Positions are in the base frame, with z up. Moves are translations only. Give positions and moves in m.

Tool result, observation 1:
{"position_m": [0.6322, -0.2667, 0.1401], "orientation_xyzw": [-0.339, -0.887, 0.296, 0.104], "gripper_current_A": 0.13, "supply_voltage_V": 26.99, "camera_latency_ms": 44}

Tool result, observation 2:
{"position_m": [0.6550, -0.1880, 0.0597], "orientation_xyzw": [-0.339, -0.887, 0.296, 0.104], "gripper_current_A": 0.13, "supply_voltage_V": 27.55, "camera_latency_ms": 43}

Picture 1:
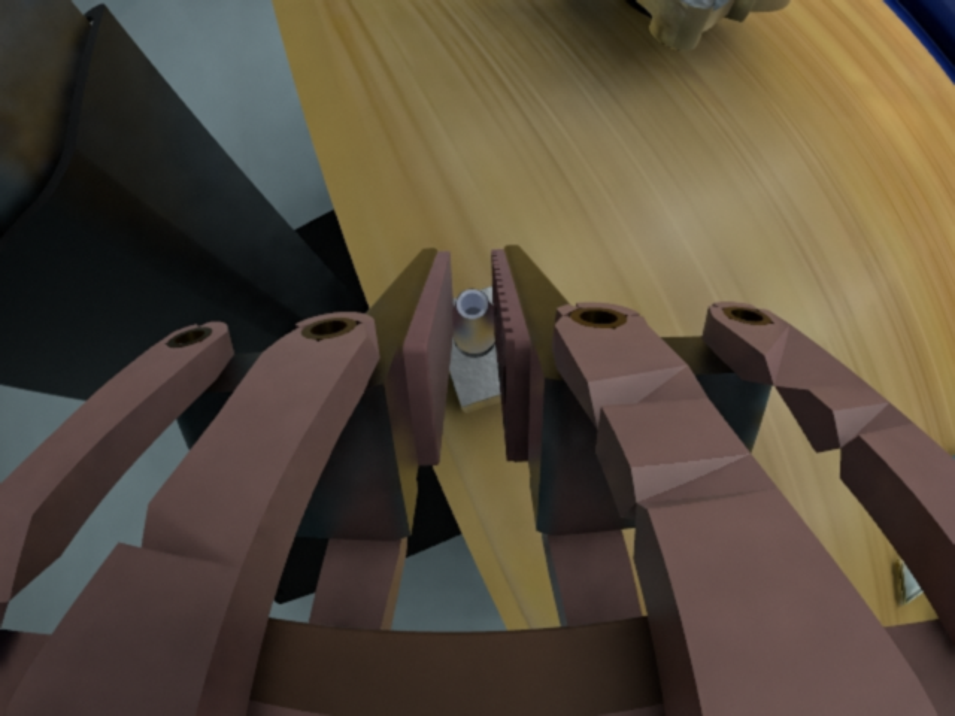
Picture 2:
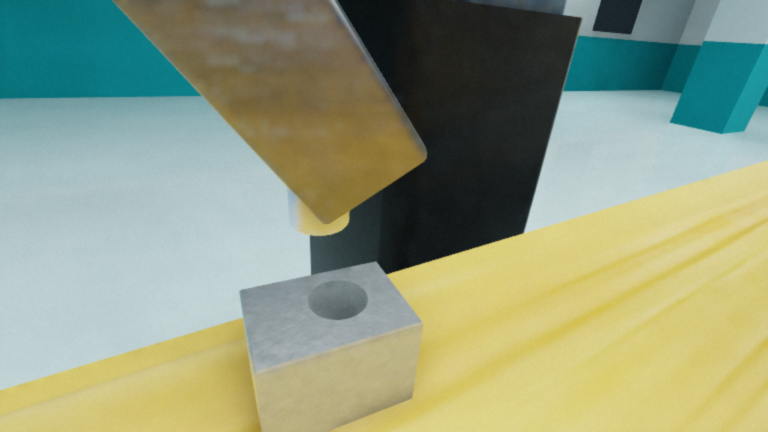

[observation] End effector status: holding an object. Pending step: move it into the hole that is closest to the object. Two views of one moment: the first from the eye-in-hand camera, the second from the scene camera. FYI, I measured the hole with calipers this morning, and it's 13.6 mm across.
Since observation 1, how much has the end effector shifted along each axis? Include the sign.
[0.0228, 0.0787, -0.0804]
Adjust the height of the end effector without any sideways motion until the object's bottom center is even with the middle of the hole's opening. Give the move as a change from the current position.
[0.0000, 0.0000, -0.0205]
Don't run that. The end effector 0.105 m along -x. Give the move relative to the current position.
[-0.1050, 0.0000, 0.0000]
